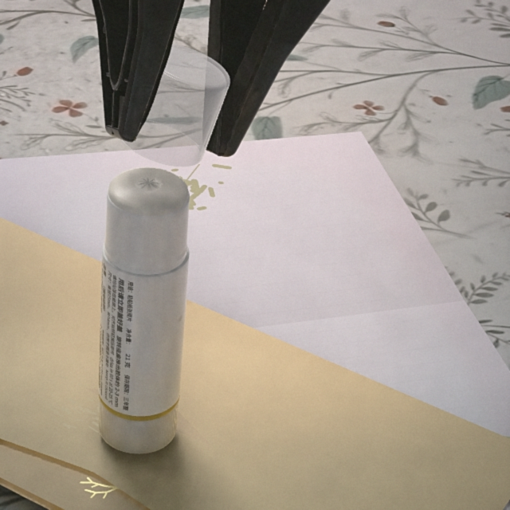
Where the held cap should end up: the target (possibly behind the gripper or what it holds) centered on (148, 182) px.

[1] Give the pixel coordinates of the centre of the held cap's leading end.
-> (159, 142)
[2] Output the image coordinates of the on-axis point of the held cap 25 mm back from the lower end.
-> (188, 65)
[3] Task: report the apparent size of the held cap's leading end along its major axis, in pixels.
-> 92 px
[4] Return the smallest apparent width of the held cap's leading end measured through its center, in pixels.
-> 39 px
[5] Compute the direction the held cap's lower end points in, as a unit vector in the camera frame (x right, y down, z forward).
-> [-0.35, 0.82, 0.46]
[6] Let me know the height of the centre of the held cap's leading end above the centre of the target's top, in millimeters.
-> 7.9 mm
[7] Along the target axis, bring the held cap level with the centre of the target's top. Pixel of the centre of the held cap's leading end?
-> (158, 165)
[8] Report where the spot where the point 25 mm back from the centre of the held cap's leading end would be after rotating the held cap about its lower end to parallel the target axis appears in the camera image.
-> (163, 65)
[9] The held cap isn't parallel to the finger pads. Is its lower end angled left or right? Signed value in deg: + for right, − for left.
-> 0
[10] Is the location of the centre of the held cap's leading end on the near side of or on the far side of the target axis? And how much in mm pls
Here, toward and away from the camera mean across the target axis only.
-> far side, 9.1 mm
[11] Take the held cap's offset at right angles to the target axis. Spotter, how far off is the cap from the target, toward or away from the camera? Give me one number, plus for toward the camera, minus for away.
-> -9.1 mm
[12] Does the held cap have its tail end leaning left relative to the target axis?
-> no
